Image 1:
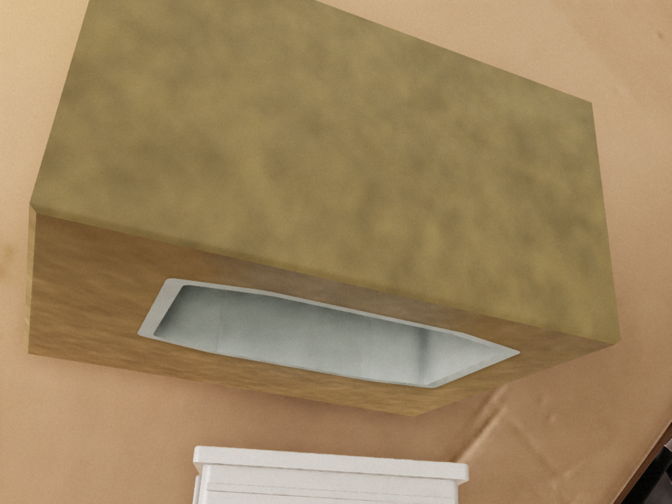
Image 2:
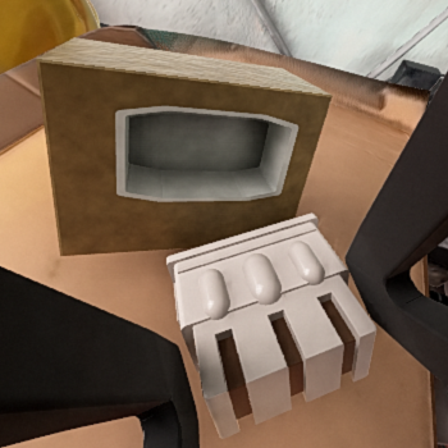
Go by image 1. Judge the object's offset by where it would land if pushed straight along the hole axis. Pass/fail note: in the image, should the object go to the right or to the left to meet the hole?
To the left
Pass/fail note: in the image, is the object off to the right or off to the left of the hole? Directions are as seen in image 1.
Off to the right
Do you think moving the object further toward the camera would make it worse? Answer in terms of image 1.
No
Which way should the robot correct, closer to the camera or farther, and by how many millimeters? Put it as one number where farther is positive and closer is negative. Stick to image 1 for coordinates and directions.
-29 mm
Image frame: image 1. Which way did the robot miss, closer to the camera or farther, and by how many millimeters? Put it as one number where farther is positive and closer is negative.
+29 mm
